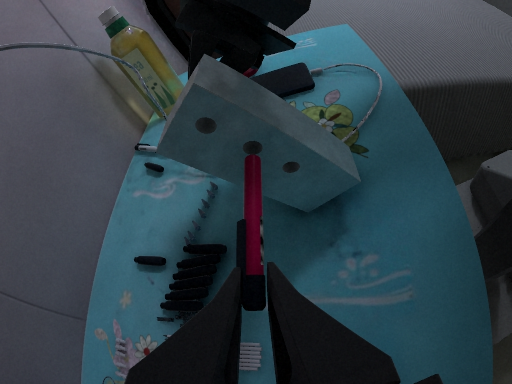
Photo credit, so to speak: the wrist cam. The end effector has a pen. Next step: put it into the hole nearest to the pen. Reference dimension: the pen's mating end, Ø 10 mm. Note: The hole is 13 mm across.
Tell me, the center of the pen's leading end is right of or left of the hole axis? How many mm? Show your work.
Leading end at (252, 159), hole at (252, 148)
Gap along the axis ≈ 13.0 mm
Pushed straight in, it lands at (252, 143)
Its miss has a component of 0.2 px left
Scale that way ≈ 1.58 px/mm
Offset = 0.2 / 1.58 = 0.1 mm
Answer: left, 0.1 mm
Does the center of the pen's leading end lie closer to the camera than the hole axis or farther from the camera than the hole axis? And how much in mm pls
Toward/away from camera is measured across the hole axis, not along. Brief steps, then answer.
Leading end at (252, 159), hole at (252, 148)
Gap along the axis ≈ 13.0 mm
Pushed straight in, it lands at (252, 143)
Its miss has a component of 4.3 px closer to the camera
Scale that way ≈ 1.11 px/mm
Offset = 4.3 / 1.11 = 3.9 mm
Answer: closer, 3.9 mm
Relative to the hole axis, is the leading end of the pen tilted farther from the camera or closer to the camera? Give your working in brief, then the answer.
If it were straight, the pen would be seen about 48° from end-on
It's seen about 55° from end-on
Its rear end leans 55 - 48 = 7° farther from the camera, so its leading end points closer to the camera
Answer: closer
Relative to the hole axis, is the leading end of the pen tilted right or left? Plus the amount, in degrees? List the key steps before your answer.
Leading end at (252, 159)
50 mm back along its center line: (253, 242)
If it were straight, that would be at (253, 238)
The difference has a component of 0.7 px left
At about 2.05 px/mm, that's 0.7 / 2.05 = 0.3 mm
Its rear end leans asin(0.3 / 50) = 0° that way
Answer: 0°
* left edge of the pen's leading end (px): (244, 159)
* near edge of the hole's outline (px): (252, 140)
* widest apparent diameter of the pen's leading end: 17 px
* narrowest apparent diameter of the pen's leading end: 9 px
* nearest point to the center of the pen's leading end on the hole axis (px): (252, 163)
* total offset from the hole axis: 3.9 mm
